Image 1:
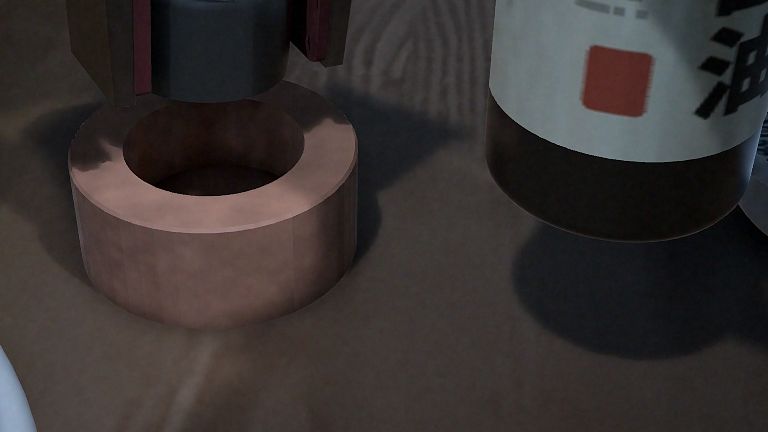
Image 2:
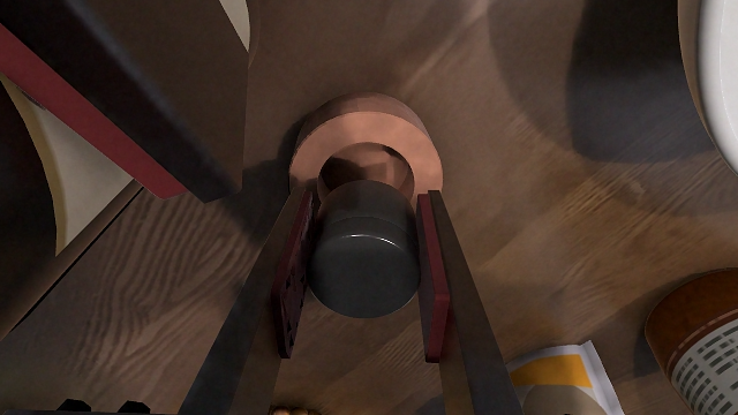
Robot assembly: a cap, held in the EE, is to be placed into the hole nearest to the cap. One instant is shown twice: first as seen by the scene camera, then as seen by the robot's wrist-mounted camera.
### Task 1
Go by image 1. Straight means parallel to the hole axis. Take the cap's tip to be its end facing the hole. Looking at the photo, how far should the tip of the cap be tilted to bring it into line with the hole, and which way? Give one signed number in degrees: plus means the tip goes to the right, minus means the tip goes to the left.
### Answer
5°

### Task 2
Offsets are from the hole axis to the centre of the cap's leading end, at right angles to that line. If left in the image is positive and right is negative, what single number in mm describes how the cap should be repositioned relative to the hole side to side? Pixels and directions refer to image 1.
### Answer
-1 mm

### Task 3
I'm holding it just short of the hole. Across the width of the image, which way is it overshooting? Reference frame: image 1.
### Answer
To the left.

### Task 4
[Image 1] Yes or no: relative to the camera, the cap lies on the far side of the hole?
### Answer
Yes

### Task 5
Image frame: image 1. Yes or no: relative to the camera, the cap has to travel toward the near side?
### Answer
Yes
